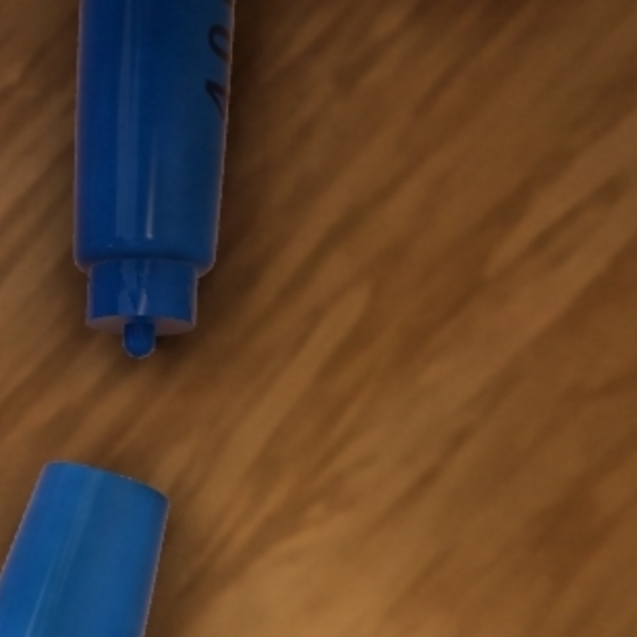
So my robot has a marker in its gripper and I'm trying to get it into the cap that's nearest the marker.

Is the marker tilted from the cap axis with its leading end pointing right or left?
right
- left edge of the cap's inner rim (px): (50, 466)
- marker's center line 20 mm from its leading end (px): (147, 187)

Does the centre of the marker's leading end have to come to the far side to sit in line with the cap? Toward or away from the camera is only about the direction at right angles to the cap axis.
no

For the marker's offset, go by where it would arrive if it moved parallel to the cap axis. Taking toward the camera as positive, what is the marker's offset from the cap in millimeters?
-2.2 mm
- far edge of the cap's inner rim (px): (103, 492)

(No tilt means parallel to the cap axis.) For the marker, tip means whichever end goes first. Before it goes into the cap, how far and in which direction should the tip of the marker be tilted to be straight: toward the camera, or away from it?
7.0° toward the camera

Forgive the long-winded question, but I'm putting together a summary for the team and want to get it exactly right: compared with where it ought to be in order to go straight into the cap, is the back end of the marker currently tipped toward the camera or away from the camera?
Toward
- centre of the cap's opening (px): (106, 483)
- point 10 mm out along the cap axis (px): (131, 398)
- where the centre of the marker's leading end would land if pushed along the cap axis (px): (100, 484)
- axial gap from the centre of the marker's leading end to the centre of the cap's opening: 15.4 mm
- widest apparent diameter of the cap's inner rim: 118 px
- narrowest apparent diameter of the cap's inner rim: 21 px
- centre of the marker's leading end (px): (138, 357)
